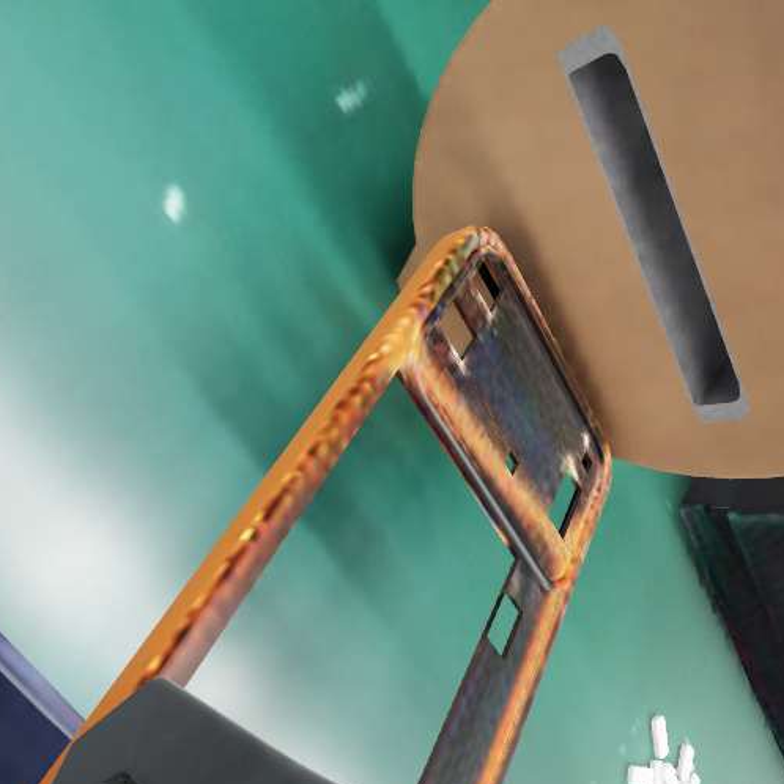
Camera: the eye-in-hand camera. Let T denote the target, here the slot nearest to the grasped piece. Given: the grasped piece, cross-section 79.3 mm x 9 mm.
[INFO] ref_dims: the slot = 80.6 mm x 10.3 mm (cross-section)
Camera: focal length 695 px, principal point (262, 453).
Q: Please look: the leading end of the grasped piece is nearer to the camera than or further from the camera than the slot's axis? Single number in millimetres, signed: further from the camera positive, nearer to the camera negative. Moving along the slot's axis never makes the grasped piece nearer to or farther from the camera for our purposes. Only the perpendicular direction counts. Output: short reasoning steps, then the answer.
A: Leading end at (544, 349), slot at (660, 245)
Gap along the axis ≈ 10.4 mm
Pushed straight in, it lands at (563, 328)
Its miss has a component of 124.5 px further from the camera
Scale that way ≈ 3.98 px/mm
Offset = 124.5 / 3.98 = 31.3 mm
Final answer: +31.3
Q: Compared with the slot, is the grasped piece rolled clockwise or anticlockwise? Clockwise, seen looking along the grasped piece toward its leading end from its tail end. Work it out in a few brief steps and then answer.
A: Across its leading end, its midline runs from (528, 352) to (560, 345)
Matched to the slot, that would run from (528, 353) to (560, 344)
So it's rolled about 2° clockwise
Final answer: clockwise
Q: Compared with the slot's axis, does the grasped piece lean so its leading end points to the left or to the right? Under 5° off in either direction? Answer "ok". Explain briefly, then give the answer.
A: Leading end at (544, 349)
50 mm back along its center line: (471, 493)
If it were straight, that would be at (434, 467)
The difference has a component of 44.2 px to the right
At about 4.9 px/mm, that's 44.2 / 4.9 = 9.0 mm
Its tail end leans asin(9.0 / 50) = 10° that way, so its leading end points to the left
Final answer: left
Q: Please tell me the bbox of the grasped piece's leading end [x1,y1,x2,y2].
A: [475, 231, 606, 447]
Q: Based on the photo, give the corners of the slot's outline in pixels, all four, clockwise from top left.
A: (567, 74), (618, 46), (745, 401), (695, 406)
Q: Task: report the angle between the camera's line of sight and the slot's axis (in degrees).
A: 30°
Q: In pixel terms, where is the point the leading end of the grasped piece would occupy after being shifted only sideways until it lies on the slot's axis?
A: (641, 267)
